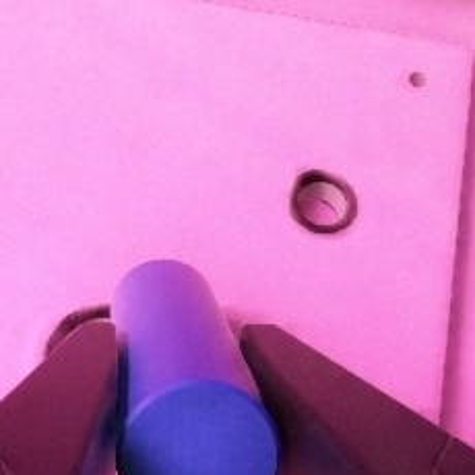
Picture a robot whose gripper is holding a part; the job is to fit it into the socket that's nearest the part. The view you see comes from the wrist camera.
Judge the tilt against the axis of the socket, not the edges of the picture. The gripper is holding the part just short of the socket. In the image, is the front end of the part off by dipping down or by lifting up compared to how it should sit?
up
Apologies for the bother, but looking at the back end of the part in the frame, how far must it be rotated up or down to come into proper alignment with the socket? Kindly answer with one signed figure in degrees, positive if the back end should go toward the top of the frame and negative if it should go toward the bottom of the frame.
+31°
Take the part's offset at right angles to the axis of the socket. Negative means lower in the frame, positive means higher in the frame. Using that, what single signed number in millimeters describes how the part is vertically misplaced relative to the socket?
+4.4 mm
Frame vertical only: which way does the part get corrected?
Toward the bottom
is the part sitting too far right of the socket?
yes
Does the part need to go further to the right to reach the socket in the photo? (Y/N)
N
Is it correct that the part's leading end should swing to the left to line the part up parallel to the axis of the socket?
No
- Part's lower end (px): (163, 309)
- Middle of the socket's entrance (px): (104, 365)
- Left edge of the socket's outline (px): (55, 366)
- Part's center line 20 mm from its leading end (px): (174, 354)
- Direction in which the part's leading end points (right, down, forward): [-0.02, -0.15, 0.99]
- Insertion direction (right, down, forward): [0.06, 0.38, 0.92]
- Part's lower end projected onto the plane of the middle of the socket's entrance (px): (163, 339)
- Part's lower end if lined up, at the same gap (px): (95, 339)
